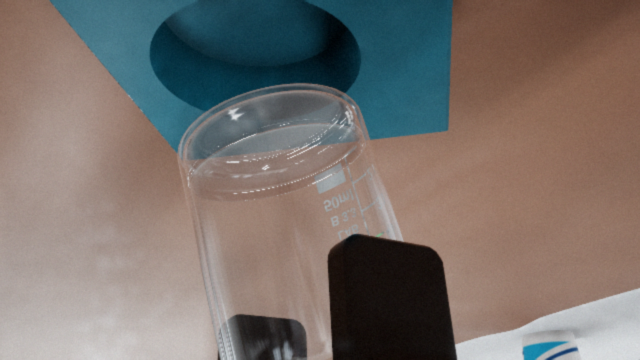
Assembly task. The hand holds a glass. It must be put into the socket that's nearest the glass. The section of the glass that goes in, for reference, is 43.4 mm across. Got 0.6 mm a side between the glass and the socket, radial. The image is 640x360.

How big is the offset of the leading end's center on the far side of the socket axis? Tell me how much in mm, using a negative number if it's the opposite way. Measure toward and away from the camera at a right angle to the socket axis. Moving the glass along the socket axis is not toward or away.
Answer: 15.3
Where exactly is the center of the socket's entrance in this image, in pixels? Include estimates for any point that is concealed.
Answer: [257, 66]
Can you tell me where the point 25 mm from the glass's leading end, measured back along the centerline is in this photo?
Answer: [294, 224]
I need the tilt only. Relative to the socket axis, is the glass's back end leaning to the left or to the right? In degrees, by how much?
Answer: right, 14.1 degrees
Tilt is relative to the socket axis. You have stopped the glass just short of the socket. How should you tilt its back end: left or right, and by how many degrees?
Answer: Left, 14.1°
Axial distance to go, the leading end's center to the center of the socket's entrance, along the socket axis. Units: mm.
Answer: 5.2 mm
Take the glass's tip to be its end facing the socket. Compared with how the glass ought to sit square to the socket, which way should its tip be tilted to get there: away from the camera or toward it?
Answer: Away from the camera
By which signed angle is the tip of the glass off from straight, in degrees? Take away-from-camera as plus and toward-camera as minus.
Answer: -5.2°
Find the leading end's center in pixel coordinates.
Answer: [267, 124]
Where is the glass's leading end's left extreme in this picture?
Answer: [181, 142]
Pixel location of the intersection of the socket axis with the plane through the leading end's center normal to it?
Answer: [256, 86]
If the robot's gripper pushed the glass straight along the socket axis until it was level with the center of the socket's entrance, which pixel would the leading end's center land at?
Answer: [267, 105]
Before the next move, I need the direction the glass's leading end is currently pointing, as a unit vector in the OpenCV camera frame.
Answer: [-0.27, -0.91, 0.32]
